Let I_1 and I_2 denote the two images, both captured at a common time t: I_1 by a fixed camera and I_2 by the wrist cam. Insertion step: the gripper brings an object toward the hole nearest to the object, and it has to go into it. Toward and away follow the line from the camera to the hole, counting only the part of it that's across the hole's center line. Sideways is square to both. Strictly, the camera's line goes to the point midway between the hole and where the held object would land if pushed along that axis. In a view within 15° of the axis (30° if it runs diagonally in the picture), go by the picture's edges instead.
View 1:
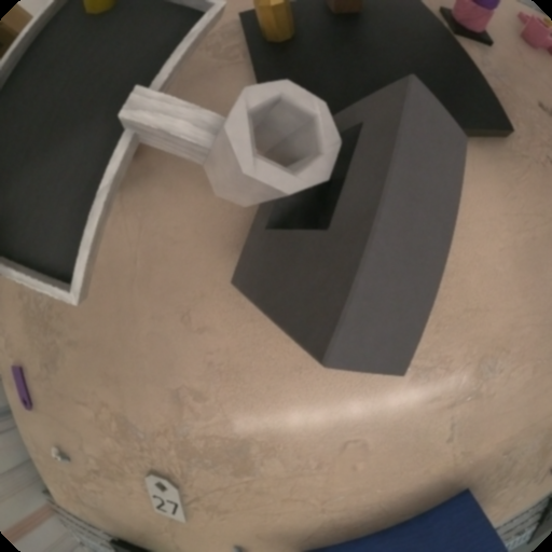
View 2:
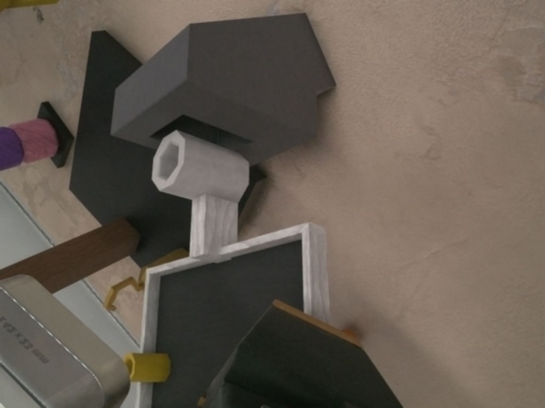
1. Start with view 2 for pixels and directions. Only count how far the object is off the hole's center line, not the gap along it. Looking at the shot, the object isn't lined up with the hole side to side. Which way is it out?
Right
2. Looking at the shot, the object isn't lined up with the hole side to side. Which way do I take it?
Left
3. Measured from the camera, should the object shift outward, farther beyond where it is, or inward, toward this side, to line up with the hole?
Inward
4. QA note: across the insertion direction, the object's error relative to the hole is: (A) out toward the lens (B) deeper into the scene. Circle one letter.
B
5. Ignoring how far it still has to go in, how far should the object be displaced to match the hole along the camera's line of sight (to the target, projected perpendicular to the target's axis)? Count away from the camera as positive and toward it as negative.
-4.7 mm
